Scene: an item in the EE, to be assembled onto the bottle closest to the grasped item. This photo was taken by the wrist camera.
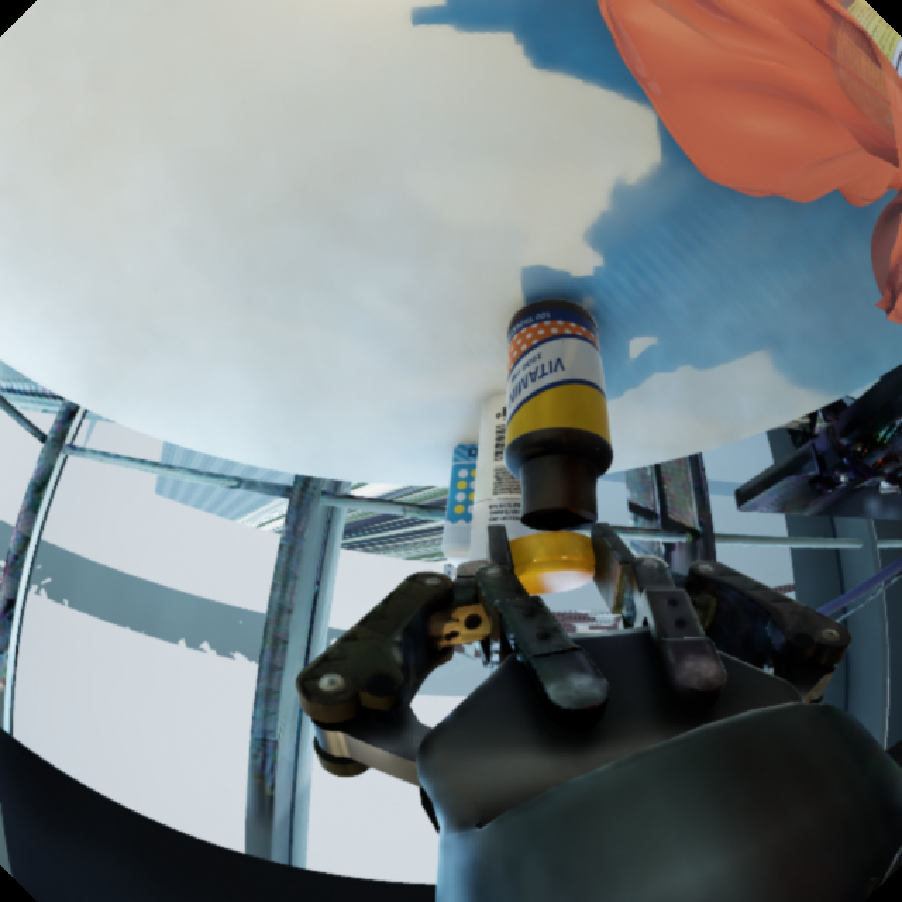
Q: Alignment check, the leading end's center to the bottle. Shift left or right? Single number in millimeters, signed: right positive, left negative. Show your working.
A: Leading end at [545, 549], bottle at [558, 520]
Gap along the axis ≈ 9.6 mm
Pushed straight on, it lands at [545, 527]
Its miss has a component of 13.2 px left
Scale that way ≈ 2.39 px/mm
Offset = 13.2 / 2.39 = 5.5 mm
=> 5.5
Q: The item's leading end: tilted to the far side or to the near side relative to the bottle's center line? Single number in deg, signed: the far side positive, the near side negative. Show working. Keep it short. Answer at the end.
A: If it were straight, the item would be seen about 76° from end-on
It's seen about 71° from end-on
Its back end leans 76 - 71 = 5° to the near side, so its leading end points to the far side
=> 5
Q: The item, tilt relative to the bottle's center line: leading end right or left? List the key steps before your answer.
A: Leading end at [545, 549]
10 mm back along its center line: [547, 571]
If it were straight, that would be at [544, 572]
The difference has a component of 3.2 px right
At about 2.42 px/mm, that's 3.2 / 2.42 = 1.3 mm
Its back end leans asin(1.3 / 10) = 7° that way, so its leading end points left
=> Left
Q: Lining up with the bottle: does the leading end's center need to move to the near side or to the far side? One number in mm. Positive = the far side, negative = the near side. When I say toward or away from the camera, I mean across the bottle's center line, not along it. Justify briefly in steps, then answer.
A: Leading end at [545, 549], bottle at [558, 520]
Gap along the axis ≈ 9.6 mm
Pushed straight on, it lands at [545, 527]
Its miss has a component of 6.4 px to the far side
Scale that way ≈ 0.71 px/mm
Offset = 6.4 / 0.71 = 9.0 mm
=> -9.0
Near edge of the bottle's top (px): [559, 508]
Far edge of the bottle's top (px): [558, 531]
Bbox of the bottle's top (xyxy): [520, 508, 597, 531]
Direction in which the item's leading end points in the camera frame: [-0.01, -0.84, 0.54]
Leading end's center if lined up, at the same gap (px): [558, 543]
